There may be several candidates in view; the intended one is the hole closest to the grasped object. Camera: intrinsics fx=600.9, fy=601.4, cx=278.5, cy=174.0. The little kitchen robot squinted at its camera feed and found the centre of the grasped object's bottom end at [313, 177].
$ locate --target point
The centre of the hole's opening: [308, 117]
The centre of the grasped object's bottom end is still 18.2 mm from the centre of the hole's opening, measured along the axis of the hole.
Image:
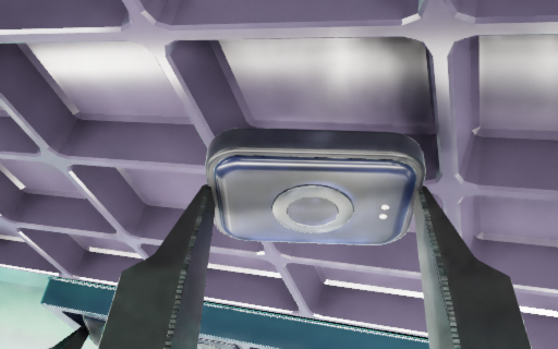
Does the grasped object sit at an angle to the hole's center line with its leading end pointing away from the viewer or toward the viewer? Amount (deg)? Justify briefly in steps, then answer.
Leading end at [313, 177]
10 mm back along its center line: [312, 209]
If it were straight, that would be at [303, 210]
The difference has a component of 2.5 px toward the viewer
At about 1.97 px/mm, that's 2.5 / 1.97 = 1.3 mm
Its tail end leans asin(1.3 / 10) = 7° that way, so its leading end points away from the viewer
So: Away, 7°
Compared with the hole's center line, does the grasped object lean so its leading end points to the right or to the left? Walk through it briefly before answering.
Leading end at [313, 177]
10 mm back along its center line: [312, 209]
If it were straight, that would be at [303, 210]
The difference has a component of 8.4 px to the right
At about 4.08 px/mm, that's 8.4 / 4.08 = 2.1 mm
Its tail end leans asin(2.1 / 10) = 12° that way, so its leading end points to the left
So: Left
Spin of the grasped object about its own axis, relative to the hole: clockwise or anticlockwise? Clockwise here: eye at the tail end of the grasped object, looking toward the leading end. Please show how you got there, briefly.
Across its leading end, its midline runs from [212, 174] to [414, 181]
Matched to the hole, that would run from [218, 189] to [415, 164]
So it's rolled about 15° clockwise
So: Clockwise
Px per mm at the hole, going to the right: 3.7
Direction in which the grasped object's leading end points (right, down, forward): [0.04, -0.78, 0.62]
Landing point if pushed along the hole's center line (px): [328, 122]
